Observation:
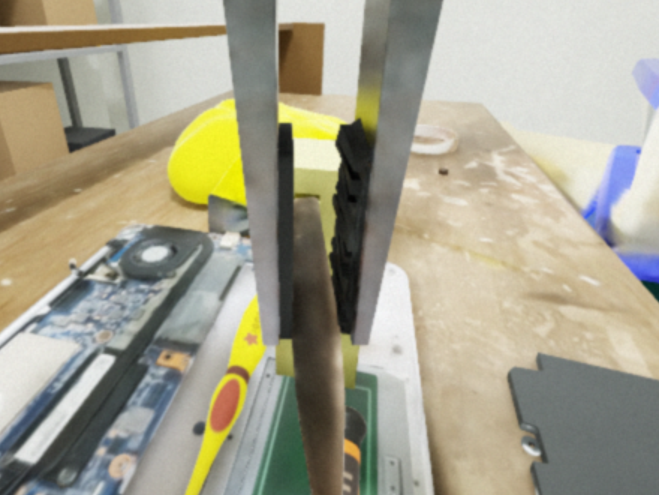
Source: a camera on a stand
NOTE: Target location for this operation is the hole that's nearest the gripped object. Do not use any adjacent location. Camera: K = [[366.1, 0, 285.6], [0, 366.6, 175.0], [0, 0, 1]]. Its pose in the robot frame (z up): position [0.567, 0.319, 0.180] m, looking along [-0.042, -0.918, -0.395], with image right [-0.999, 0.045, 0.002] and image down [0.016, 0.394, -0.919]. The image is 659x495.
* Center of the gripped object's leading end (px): [305, 199]
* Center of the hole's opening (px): [305, 198]
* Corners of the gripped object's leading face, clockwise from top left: [293, 198], [316, 196], [317, 201], [294, 203]
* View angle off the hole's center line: 28 deg
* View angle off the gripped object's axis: 30 deg
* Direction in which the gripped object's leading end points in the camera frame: [0.01, -0.43, 0.90]
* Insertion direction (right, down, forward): [0.22, -0.38, 0.90]
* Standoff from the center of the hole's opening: 4.4 mm
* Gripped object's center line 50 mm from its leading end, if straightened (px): [273, 282]
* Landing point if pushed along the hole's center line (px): [307, 194]
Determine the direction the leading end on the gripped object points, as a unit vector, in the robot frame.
[-0.06, -1.00, 0.04]
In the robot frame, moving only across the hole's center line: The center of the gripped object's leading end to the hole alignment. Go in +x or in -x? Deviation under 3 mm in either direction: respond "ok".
ok
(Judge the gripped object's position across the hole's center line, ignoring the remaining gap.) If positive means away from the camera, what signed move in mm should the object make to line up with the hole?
+1.7 mm
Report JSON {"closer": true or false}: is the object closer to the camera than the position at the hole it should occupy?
{"closer": true}
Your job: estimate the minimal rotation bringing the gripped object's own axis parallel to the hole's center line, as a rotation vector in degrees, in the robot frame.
[2, -1, -12]
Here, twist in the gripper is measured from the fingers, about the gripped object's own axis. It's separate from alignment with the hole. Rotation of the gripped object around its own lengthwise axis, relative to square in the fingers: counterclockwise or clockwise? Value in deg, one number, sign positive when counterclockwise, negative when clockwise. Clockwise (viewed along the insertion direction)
5
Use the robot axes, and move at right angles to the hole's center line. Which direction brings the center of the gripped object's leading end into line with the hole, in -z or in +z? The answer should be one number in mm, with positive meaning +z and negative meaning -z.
-1.6
